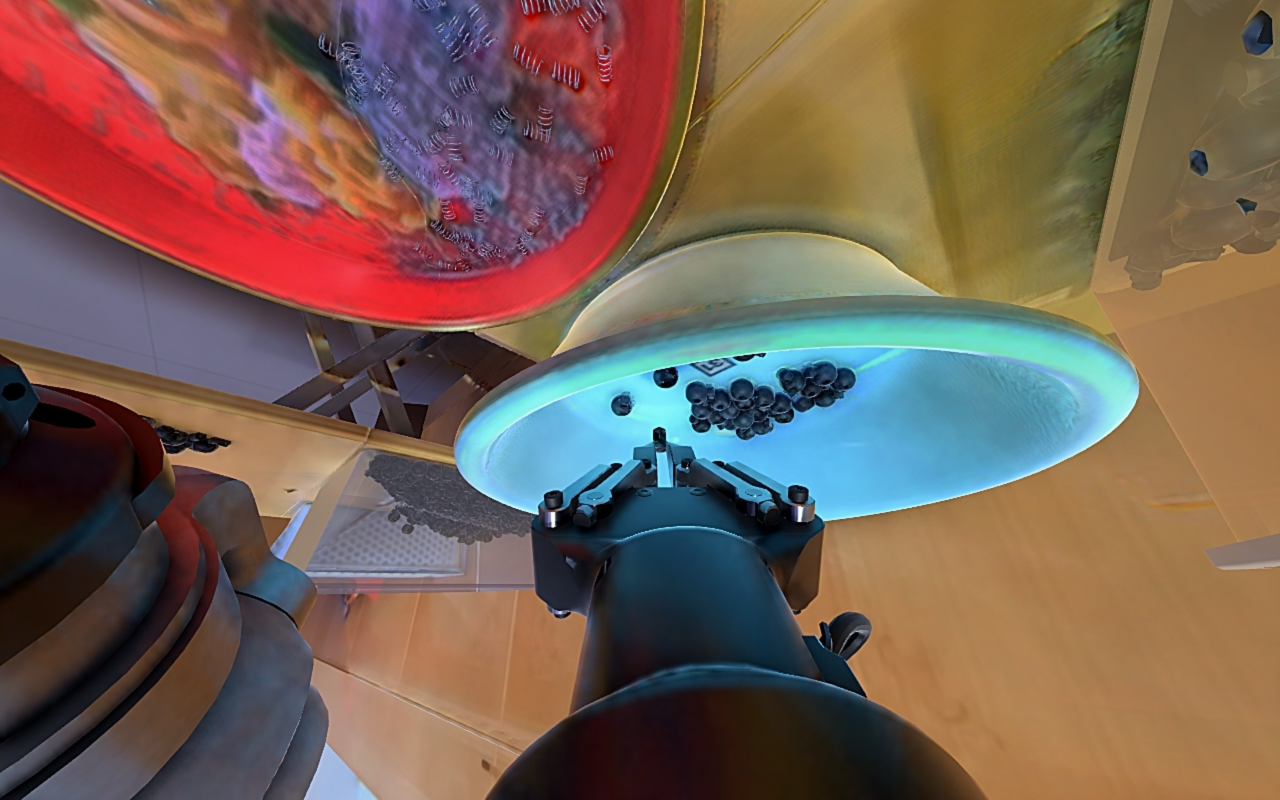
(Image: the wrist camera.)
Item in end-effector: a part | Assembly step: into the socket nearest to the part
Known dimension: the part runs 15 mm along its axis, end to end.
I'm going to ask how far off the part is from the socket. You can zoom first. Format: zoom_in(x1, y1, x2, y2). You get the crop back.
zoom_in(560, 340, 710, 490)
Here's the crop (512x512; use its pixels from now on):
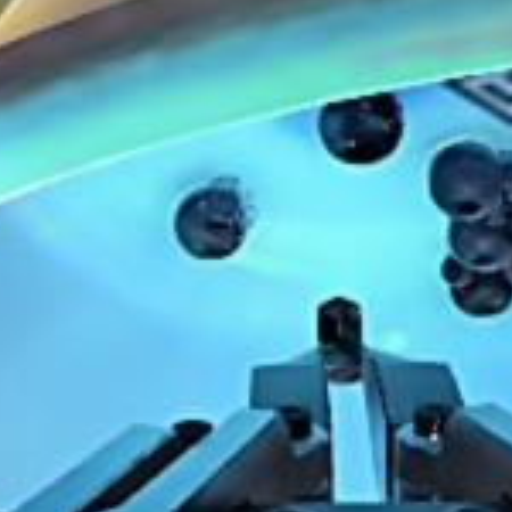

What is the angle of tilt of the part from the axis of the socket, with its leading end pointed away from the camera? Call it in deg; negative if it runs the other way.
4

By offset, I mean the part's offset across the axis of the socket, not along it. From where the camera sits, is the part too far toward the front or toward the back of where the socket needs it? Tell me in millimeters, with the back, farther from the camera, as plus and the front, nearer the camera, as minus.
-9 mm

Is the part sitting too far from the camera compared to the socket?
No

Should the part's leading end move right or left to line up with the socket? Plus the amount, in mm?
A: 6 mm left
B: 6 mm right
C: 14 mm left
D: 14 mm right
B

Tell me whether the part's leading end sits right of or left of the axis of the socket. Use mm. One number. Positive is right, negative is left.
-6

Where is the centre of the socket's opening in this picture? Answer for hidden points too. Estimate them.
(362, 152)

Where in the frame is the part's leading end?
(338, 298)

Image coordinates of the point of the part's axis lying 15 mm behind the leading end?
(341, 372)

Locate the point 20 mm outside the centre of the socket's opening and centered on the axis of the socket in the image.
(367, 239)

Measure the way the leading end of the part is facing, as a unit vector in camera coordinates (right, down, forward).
[-0.02, -0.85, 0.52]

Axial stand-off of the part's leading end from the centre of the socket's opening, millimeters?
36 mm

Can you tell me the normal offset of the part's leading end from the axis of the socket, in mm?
11 mm
